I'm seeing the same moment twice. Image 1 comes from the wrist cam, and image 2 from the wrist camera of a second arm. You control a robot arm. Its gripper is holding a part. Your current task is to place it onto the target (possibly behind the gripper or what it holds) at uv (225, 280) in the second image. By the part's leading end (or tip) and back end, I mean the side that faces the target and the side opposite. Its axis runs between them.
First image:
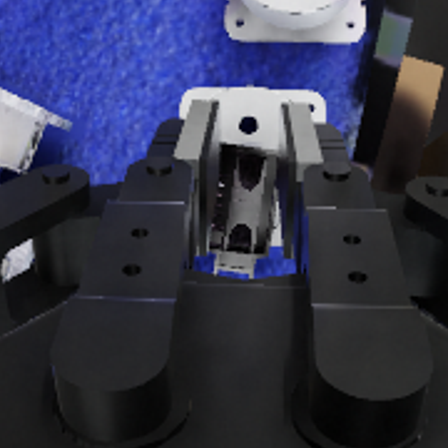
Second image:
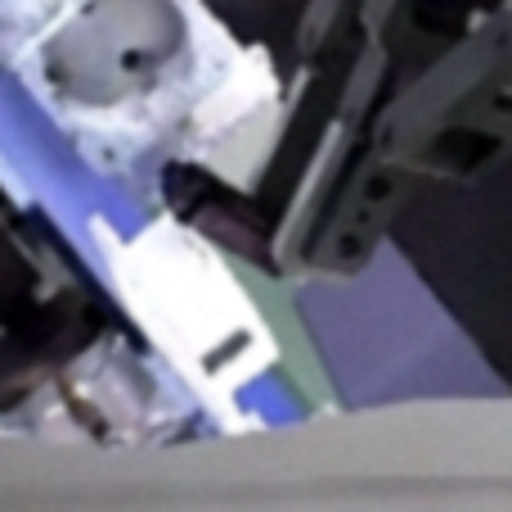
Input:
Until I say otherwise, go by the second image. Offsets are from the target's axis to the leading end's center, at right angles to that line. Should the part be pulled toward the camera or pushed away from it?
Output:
pushed

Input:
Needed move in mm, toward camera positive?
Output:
-7.3 mm

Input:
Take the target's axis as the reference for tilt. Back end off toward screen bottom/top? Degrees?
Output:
Toward screen top, 13°

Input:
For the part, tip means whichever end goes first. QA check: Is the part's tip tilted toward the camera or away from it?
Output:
The tip is tilted 14° away from the camera.

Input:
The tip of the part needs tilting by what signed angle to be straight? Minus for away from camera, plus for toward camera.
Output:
+14°

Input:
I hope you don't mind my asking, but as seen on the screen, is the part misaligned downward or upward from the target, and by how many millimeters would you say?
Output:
Upward, 10.3 mm

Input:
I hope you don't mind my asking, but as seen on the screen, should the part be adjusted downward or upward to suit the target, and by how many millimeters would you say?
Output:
Downward, 10.3 mm

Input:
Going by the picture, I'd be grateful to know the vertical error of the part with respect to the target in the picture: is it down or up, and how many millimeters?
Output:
Up, 10.3 mm
